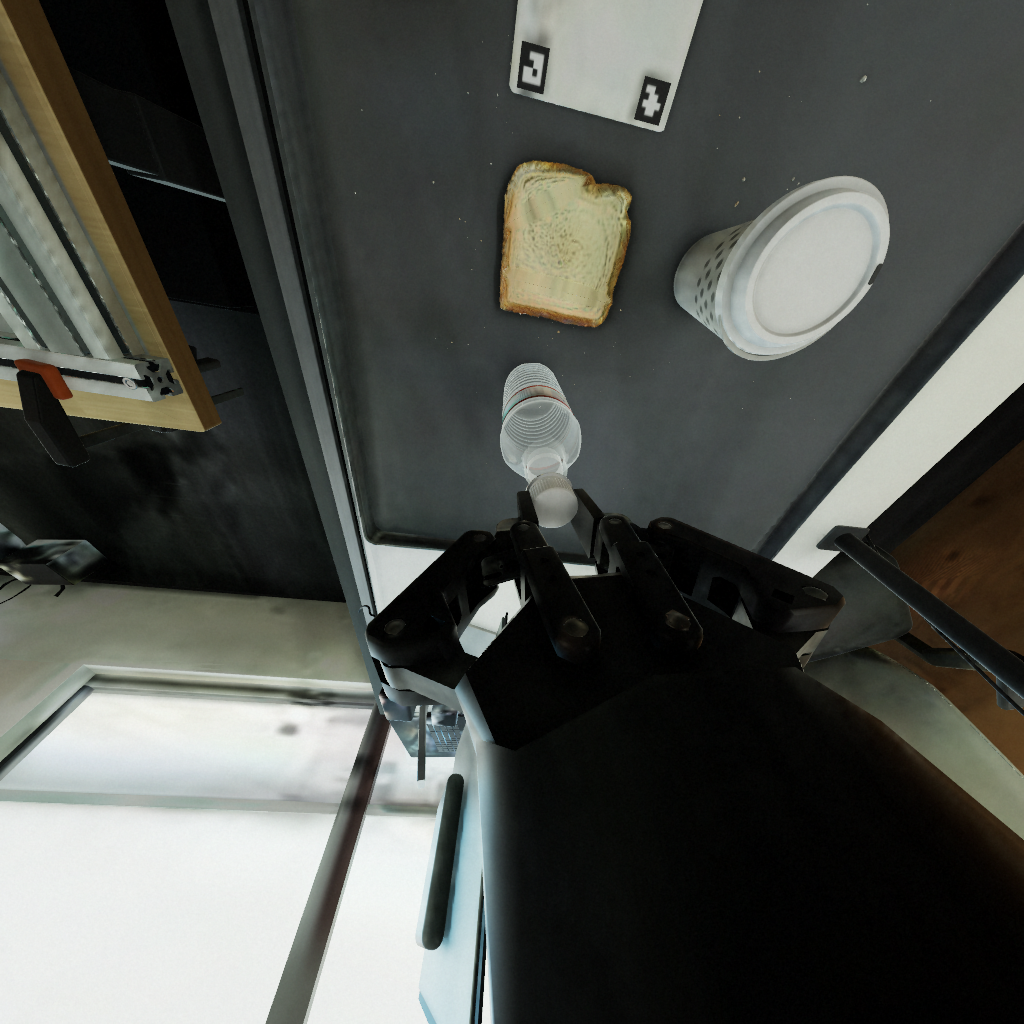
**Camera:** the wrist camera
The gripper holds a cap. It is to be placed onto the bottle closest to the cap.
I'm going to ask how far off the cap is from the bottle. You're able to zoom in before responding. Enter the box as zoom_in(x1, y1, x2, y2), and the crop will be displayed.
zoom_in(510, 440, 610, 540)
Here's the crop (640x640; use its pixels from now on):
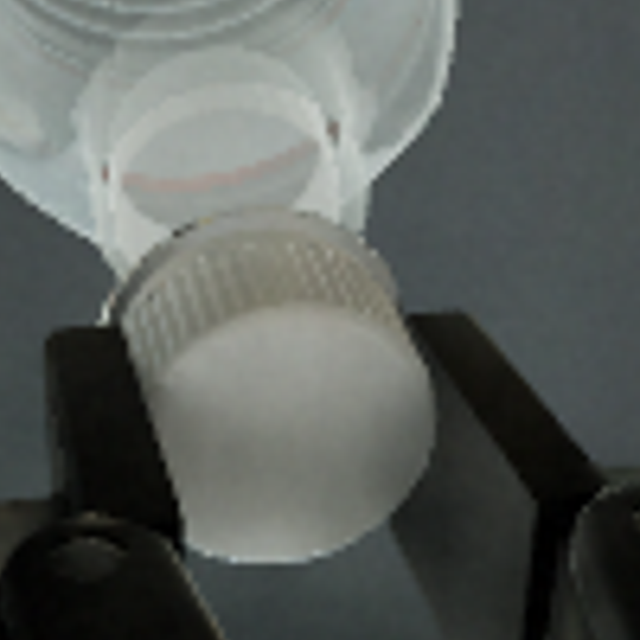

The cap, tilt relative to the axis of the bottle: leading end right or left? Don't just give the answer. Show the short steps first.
Leading end at [248, 343]
10 mm back along its center line: [270, 404]
If it were straight, that would be at [258, 408]
The difference has a component of 13.3 px right
At about 12.03 px/mm, that's 13.3 / 12.03 = 1.1 mm
Its back end leans asin(1.1 / 10) = 6° that way, so its leading end points left
=> left
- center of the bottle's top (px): [226, 211]
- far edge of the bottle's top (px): [241, 307]
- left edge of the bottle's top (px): [113, 230]
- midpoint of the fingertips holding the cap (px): [253, 417]
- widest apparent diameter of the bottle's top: 231 px
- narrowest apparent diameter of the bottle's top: 199 px
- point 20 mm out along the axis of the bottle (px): [244, 322]
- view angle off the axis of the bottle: 30°
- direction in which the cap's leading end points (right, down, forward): [-0.09, -0.56, 0.83]
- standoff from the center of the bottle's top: 21.5 mm
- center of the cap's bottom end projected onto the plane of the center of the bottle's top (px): [228, 222]
